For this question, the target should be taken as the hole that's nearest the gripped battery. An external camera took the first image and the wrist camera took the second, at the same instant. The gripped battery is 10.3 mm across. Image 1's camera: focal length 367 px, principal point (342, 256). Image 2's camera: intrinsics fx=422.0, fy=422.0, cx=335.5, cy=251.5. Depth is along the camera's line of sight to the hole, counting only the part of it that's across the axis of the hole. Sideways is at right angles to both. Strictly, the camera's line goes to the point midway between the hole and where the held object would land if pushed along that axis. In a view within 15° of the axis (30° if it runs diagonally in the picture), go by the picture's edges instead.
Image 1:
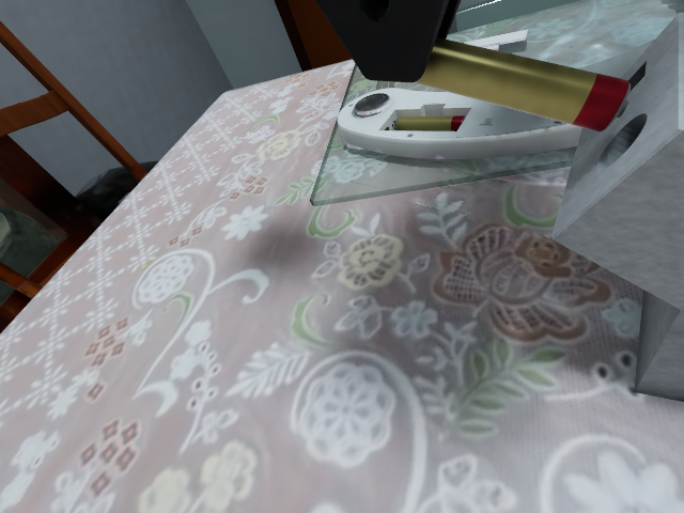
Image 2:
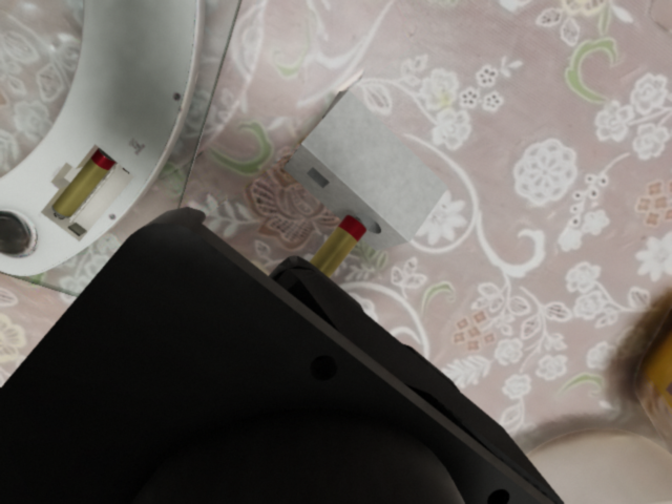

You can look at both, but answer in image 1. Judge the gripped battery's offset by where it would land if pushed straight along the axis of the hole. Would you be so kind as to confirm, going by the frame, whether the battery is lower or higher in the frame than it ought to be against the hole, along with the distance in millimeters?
Higher, 5 mm
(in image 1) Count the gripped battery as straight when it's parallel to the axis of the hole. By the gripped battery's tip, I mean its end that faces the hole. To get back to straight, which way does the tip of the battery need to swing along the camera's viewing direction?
Away from the camera
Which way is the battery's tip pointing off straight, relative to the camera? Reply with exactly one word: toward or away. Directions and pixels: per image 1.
toward
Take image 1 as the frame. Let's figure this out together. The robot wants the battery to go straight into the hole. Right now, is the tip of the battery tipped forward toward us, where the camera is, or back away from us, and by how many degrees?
Forward toward us, 3 degrees.
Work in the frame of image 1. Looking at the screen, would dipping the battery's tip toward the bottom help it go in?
Yes
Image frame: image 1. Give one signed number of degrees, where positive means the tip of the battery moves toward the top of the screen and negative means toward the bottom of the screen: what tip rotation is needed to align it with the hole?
-11
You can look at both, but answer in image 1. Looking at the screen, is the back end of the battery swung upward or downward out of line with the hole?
downward
